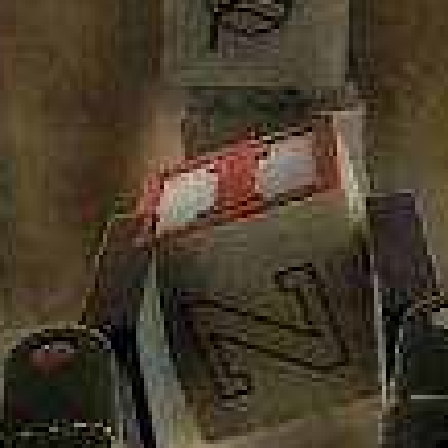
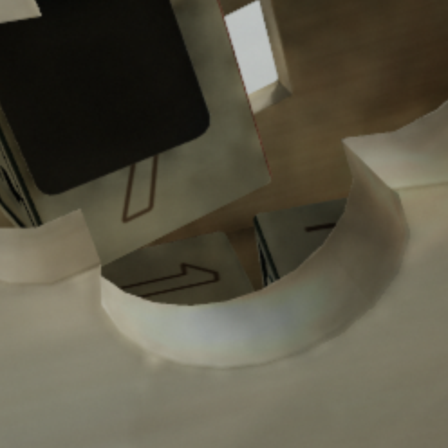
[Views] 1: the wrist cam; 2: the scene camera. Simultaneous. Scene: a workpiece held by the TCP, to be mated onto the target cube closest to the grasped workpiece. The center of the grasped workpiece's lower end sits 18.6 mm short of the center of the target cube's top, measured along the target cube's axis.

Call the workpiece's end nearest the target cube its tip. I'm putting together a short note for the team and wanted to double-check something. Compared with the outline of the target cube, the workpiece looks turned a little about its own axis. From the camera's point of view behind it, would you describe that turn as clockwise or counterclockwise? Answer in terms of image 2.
Counterclockwise

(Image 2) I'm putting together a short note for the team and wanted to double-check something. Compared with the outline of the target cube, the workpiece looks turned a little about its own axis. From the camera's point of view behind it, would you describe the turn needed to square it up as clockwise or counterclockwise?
Clockwise

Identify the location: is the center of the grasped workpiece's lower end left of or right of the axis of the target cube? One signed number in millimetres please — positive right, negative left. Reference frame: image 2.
0

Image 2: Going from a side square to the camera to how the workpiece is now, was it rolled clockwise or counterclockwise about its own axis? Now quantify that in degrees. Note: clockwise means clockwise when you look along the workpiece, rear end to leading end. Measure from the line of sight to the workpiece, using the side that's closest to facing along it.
counterclockwise, 15.1°

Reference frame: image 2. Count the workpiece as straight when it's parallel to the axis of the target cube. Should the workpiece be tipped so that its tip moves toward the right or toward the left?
Its tip should move toward the left.

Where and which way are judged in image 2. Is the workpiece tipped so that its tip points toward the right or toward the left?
Its tip points toward the right.
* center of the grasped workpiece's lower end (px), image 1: (272, 233)
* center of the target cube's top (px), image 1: (276, 201)
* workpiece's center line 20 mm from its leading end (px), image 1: (271, 290)
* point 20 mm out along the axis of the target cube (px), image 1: (273, 234)
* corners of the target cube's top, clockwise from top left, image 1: (178, 116), (366, 107), (372, 283), (191, 291)
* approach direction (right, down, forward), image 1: [0.02, -0.27, 0.96]
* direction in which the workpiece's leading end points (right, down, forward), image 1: [0.01, -0.38, 0.92]
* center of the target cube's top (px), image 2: (147, 297)
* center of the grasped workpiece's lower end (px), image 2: (122, 197)
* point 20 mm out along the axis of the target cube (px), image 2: (123, 189)
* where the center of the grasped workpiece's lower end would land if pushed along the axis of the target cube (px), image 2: (145, 296)
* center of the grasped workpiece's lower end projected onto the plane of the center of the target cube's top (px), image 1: (276, 203)

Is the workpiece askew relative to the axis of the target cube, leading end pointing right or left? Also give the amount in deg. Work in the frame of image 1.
left, 0.9°

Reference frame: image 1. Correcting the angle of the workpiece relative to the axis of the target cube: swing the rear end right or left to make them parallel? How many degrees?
left, 0.9°
